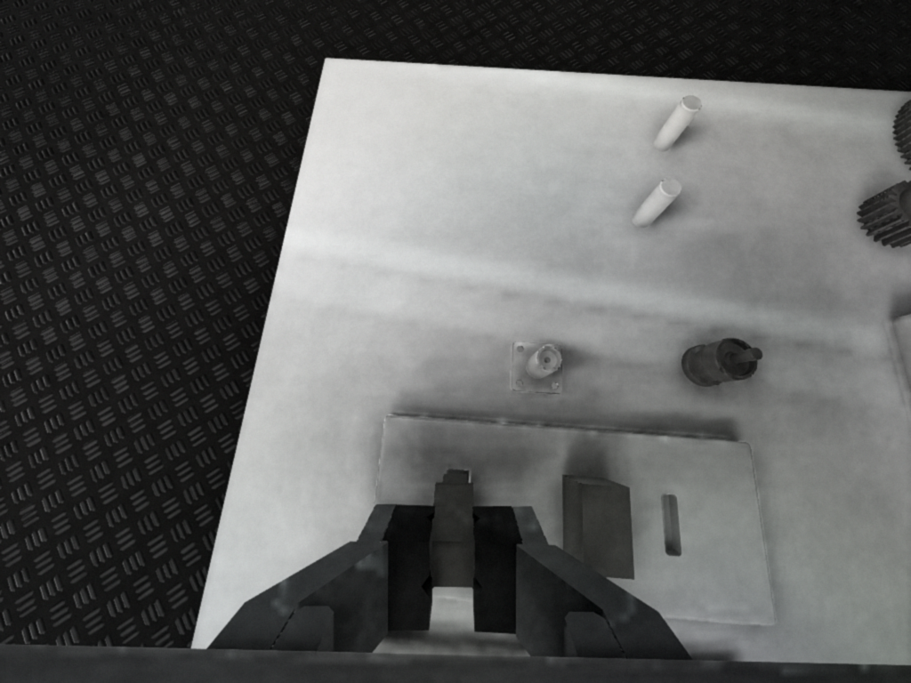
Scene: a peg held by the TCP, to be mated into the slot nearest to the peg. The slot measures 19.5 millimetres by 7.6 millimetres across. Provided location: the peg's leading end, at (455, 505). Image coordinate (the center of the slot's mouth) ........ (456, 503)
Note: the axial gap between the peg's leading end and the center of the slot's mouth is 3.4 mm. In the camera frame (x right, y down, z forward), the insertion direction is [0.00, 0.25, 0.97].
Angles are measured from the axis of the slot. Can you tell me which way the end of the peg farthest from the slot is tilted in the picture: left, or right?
Left

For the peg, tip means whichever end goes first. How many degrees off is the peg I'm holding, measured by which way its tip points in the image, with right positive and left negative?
2°

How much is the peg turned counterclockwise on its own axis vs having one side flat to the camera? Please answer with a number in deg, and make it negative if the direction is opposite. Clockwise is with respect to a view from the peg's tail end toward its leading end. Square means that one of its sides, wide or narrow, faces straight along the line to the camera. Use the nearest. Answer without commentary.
3

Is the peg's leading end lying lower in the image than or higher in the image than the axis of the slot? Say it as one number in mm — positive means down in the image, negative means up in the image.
-0.3

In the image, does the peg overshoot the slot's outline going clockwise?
No.

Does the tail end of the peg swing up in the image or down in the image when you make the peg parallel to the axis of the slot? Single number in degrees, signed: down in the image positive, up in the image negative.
-13

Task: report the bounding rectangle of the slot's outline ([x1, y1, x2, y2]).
[441, 468, 471, 540]

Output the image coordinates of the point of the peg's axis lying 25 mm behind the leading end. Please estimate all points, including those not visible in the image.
(452, 562)

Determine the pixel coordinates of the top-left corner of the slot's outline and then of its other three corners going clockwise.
(446, 468), (471, 470), (467, 540), (441, 538)

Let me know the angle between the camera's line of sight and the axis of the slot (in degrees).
12°

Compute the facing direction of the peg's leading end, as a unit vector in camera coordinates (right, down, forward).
[0.02, 0.02, 1.00]

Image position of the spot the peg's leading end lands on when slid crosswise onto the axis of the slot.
(456, 506)
